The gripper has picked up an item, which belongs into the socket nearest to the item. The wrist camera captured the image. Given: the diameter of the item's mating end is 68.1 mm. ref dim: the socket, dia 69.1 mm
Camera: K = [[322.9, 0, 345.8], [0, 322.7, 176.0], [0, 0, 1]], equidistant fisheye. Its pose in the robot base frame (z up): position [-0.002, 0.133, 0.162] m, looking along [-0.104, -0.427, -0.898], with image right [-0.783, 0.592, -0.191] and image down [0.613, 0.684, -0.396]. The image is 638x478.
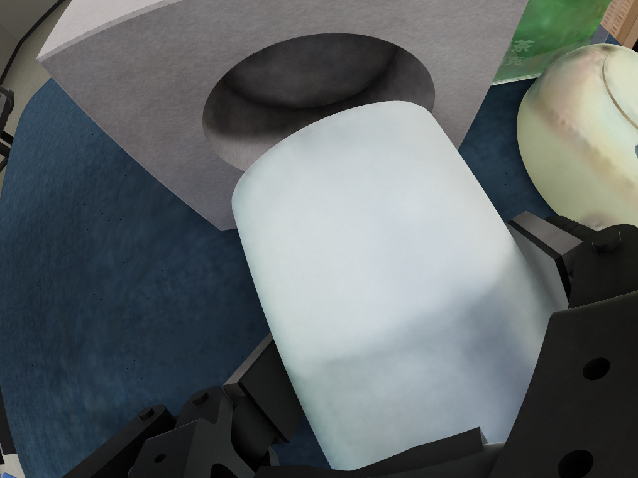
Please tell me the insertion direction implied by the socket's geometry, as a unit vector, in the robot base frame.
[-0.45, -0.89, 0.00]
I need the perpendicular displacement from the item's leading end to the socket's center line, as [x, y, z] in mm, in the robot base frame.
[0.2, -0.1, 5.2]
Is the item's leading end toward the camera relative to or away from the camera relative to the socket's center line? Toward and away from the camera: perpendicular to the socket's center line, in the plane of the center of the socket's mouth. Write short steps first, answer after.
Leading end at (331, 161), socket at (321, 126)
Gap along the axis ≈ 9.6 mm
Pushed straight in, it lands at (327, 134)
Its miss has a component of 9.3 px away from the camera
Scale that way ≈ 1.85 px/mm
Offset = 9.3 / 1.85 = 5.0 mm
So: Away
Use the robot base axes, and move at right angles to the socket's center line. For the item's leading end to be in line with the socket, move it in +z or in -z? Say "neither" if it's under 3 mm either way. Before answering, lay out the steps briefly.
Move right ≈ -1.1 mm, along [-0.88, 0.44, -0.15]
Move away from the camera ≈ -5.1 mm, along [0.14, -0.07, -0.99]
z: -1.1 × -0.15 + -5.1 × -0.99 = 5.2 mm
So: +z
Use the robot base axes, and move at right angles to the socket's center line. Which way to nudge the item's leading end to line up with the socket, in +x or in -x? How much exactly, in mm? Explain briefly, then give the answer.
Move right ≈ -1.1 mm, along [-0.88, 0.44, -0.15]
Move away from the camera ≈ -5.1 mm, along [0.14, -0.07, -0.99]
x: -1.1 × -0.88 + -5.1 × 0.14 = 0.3 mm
So: +x, 0.3 mm
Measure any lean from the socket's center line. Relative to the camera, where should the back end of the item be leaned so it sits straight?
Toward the camera
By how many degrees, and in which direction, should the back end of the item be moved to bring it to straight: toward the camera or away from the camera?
9°, toward the camera
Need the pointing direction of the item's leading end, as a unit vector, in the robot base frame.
[-0.23, -0.96, 0.18]
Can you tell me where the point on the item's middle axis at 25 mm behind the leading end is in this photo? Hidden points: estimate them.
(368, 239)
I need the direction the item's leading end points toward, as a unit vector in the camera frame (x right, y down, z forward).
[-0.42, -0.87, 0.27]
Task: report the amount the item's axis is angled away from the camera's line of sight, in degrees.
71 degrees
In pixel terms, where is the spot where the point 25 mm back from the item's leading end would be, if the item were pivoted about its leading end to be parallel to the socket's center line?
(347, 243)
